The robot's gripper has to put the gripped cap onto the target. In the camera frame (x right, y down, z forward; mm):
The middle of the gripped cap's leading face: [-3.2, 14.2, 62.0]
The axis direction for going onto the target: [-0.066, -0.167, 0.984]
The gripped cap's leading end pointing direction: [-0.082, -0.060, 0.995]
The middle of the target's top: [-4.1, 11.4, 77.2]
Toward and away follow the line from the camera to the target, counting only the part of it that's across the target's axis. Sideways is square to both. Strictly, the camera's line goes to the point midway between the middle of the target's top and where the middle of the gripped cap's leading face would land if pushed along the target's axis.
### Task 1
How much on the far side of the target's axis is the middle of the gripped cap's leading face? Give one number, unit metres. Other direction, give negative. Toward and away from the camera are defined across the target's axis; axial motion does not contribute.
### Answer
0.0002
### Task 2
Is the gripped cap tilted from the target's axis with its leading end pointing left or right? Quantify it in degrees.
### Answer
1° left
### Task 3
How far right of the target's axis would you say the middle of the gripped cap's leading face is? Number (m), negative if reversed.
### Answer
-0.0002
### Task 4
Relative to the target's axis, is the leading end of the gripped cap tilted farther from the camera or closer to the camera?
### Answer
Farther
